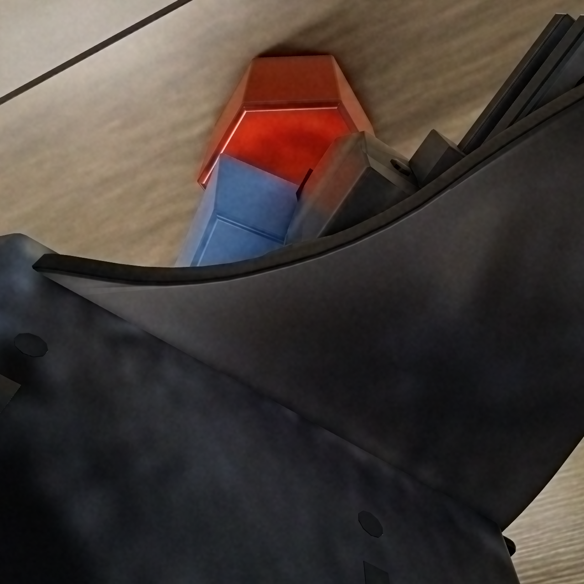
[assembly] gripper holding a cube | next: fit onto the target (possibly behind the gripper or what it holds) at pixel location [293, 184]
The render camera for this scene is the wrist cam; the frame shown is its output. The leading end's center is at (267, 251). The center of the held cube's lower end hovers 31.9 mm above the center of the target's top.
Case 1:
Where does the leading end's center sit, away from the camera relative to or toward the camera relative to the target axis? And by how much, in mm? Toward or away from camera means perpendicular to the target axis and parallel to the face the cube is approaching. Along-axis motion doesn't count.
Toward, 0.2 mm
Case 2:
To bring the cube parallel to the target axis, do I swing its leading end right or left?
Right
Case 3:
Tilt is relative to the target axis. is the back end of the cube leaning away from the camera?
no
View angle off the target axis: 23°
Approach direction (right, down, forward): [0.00, -0.54, 0.84]
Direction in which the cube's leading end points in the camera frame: [-0.06, -0.45, 0.89]
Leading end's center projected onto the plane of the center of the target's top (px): (272, 183)
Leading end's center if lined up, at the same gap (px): (292, 253)
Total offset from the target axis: 4.7 mm
